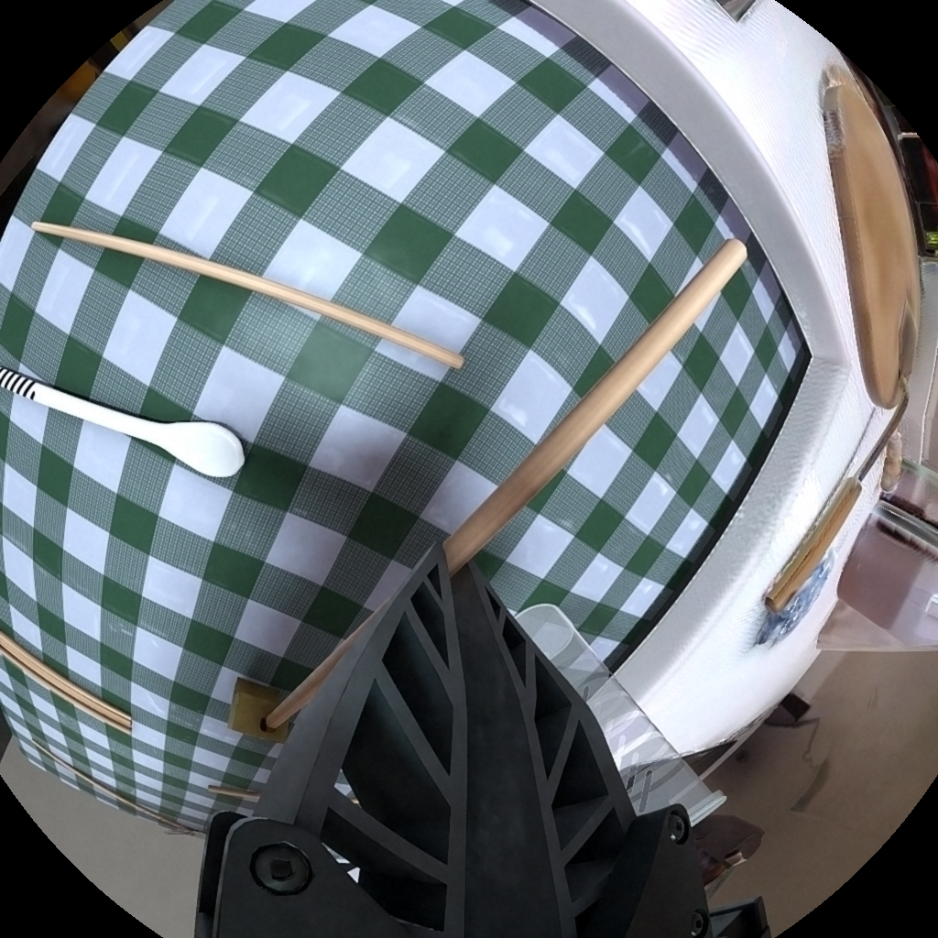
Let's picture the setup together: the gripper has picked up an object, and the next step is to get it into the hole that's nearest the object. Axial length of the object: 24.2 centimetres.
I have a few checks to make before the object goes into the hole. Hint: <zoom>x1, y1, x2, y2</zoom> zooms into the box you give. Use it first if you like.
<zoom>220, 680, 320, 780</zoom>
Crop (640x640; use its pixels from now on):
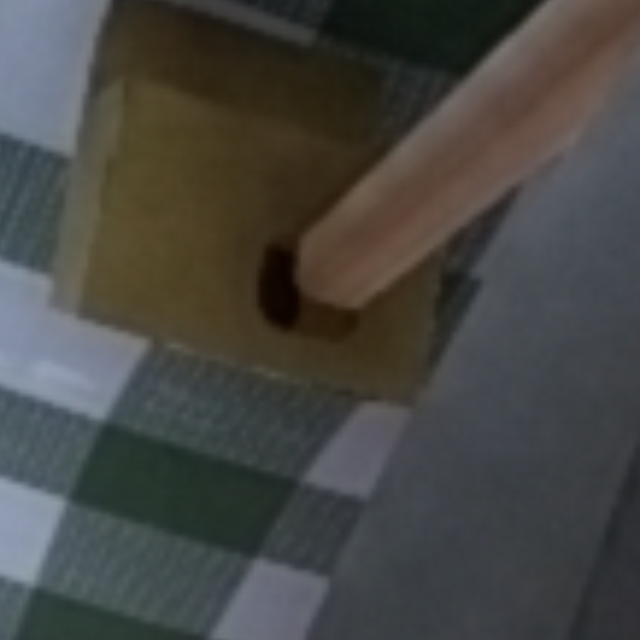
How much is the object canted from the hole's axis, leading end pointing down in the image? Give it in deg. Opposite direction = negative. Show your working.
Leading end at (330, 272)
50 mm back along its center line: (486, 136)
If it were straight, that would be at (460, 269)
The difference has a component of 137.3 px up in the image
At about 14.47 px/mm, that's 137.3 / 14.47 = 9.5 mm
Its tail end leans asin(9.5 / 50) = 11° that way, so its leading end points down in the image
Final answer: 11
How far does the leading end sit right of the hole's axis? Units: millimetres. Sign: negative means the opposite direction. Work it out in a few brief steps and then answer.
Leading end at (330, 272), hole at (311, 286)
Gap along the axis ≈ 3.4 mm
Pushed straight in, it lands at (323, 272)
Its miss has a component of 10.1 px right
Scale that way ≈ 12.05 px/mm
Offset = 10.1 / 12.05 = 0.8 mm
Final answer: 0.8
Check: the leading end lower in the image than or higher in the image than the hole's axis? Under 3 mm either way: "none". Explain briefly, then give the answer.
Leading end at (330, 272), hole at (311, 286)
Gap along the axis ≈ 3.4 mm
Pushed straight in, it lands at (323, 272)
Its miss has a component of 16.8 px up in the image
Scale that way ≈ 11.24 px/mm
Offset = 16.8 / 11.24 = 1.5 mm
Final answer: none
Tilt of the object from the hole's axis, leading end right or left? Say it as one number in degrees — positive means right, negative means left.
-1
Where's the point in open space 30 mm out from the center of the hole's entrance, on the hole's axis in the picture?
(377, 287)
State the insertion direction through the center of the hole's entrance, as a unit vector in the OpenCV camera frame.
[-0.59, 0.56, 0.58]
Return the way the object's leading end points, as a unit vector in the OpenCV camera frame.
[-0.59, 0.68, 0.43]
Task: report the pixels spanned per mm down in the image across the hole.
11.3
